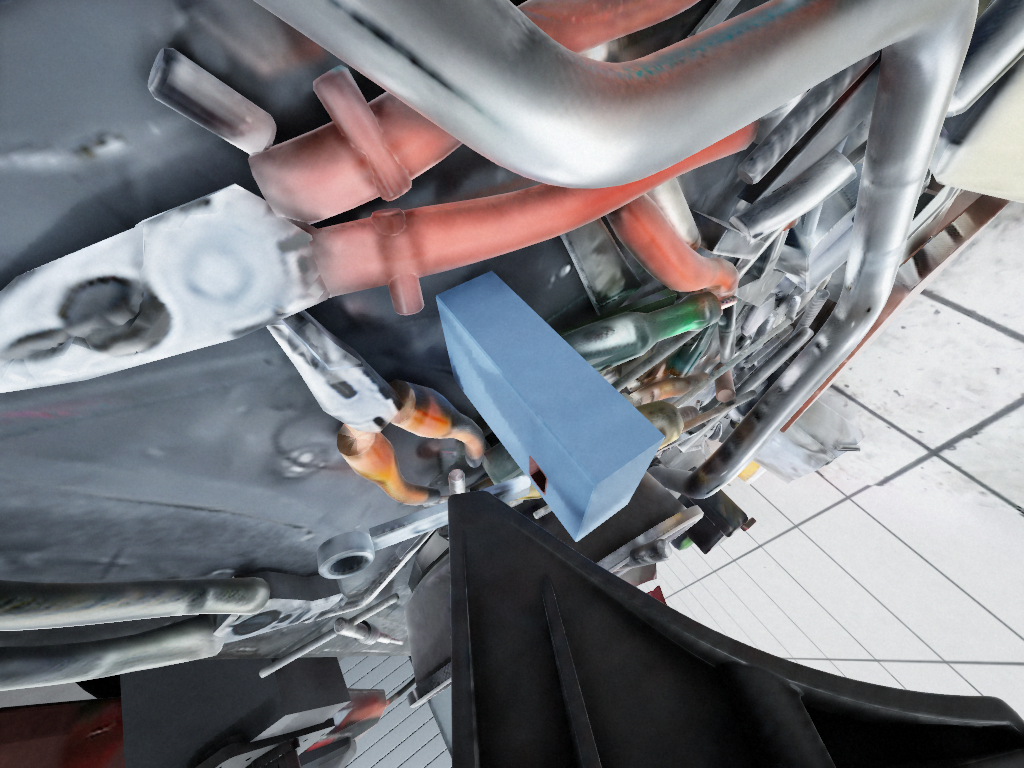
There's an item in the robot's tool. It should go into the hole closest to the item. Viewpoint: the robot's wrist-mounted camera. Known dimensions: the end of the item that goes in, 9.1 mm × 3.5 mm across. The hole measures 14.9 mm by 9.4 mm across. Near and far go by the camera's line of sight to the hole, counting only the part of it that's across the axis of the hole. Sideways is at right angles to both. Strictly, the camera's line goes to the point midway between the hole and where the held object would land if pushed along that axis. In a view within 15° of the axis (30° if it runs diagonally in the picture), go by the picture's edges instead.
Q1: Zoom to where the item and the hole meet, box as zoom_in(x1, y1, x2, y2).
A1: zoom_in(470, 420, 570, 520)
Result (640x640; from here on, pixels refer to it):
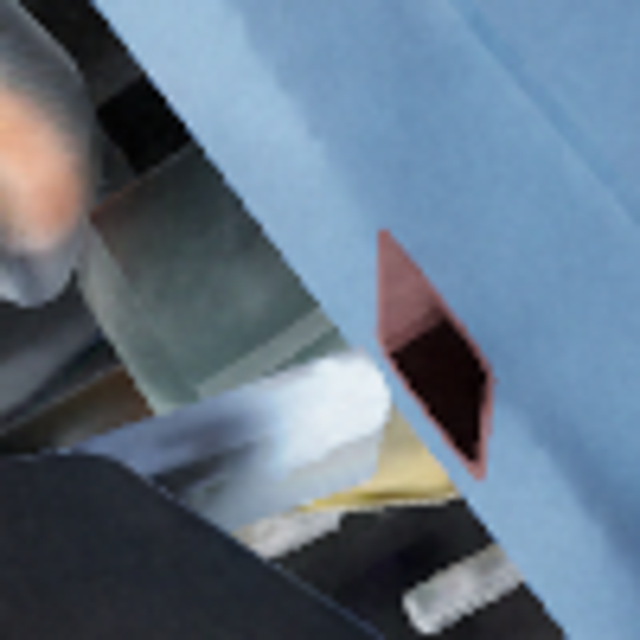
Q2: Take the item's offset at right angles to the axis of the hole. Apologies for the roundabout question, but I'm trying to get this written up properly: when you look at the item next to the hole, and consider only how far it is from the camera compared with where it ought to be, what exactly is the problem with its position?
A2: It's too close to the camera
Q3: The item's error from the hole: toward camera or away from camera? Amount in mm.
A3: Toward camera, 7.9 mm.
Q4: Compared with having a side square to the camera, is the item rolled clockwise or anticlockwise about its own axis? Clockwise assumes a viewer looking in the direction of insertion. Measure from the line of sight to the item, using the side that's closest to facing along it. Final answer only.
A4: Anticlockwise
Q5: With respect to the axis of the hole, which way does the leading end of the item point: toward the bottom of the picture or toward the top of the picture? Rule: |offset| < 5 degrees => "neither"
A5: Down
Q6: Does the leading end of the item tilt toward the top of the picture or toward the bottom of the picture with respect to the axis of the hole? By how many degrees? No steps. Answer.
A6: Down, 13 degrees
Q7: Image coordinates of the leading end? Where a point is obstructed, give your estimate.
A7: (366, 413)
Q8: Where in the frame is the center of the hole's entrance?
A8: (431, 358)
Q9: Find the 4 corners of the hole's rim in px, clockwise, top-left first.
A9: (385, 234), (487, 366), (476, 475), (382, 350)
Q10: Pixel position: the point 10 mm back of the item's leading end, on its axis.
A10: (191, 476)
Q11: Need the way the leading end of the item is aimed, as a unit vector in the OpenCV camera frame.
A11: [0.91, -0.24, 0.33]
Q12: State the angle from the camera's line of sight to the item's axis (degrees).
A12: 73 degrees
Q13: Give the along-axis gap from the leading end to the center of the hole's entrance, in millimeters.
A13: 6.7 mm
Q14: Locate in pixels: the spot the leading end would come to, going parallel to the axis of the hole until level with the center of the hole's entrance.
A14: (469, 345)
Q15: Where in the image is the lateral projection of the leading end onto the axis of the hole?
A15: (333, 422)
